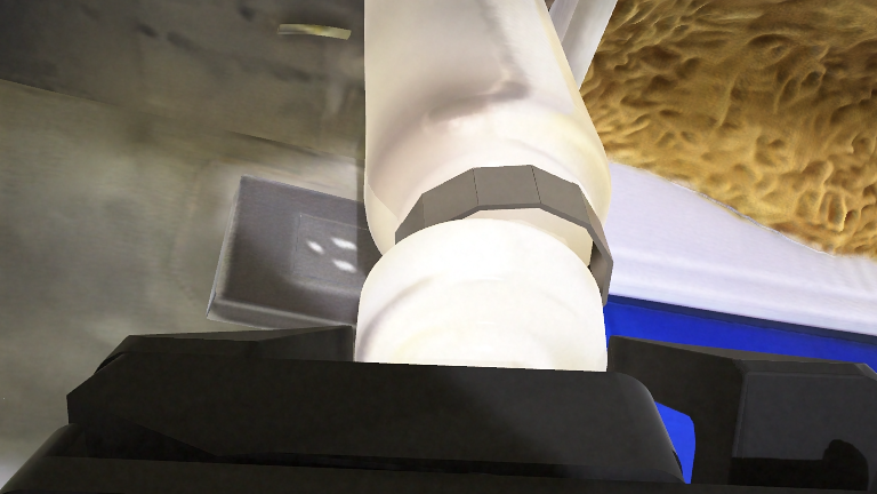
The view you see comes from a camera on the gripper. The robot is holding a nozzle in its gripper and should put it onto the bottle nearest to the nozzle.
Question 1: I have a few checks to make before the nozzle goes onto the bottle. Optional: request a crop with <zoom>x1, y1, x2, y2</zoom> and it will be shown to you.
<zoom>260, 4, 750, 494</zoom>
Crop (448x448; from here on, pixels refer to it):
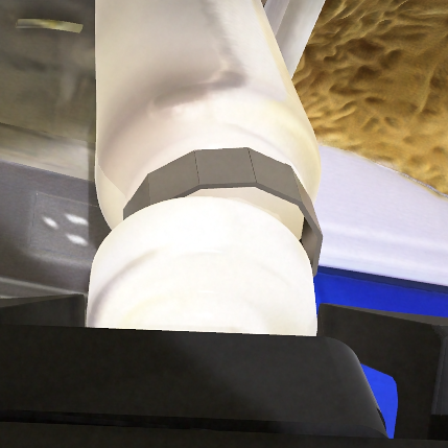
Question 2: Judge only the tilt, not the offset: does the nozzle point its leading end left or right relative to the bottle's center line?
Right
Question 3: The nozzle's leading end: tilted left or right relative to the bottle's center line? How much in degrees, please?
Right, 6°
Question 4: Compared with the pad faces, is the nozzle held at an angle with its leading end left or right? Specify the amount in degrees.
0°
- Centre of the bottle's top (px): x=223, y=260
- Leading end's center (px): x=201, y=284
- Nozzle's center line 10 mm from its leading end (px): x=201, y=315
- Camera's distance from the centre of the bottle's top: 19.3 cm
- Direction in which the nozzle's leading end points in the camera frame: [0.04, -0.67, 0.75]
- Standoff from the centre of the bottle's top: 7.5 mm
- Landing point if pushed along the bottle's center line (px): x=198, y=262
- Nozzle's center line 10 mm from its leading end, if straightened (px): x=205, y=315
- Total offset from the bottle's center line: 6.1 mm
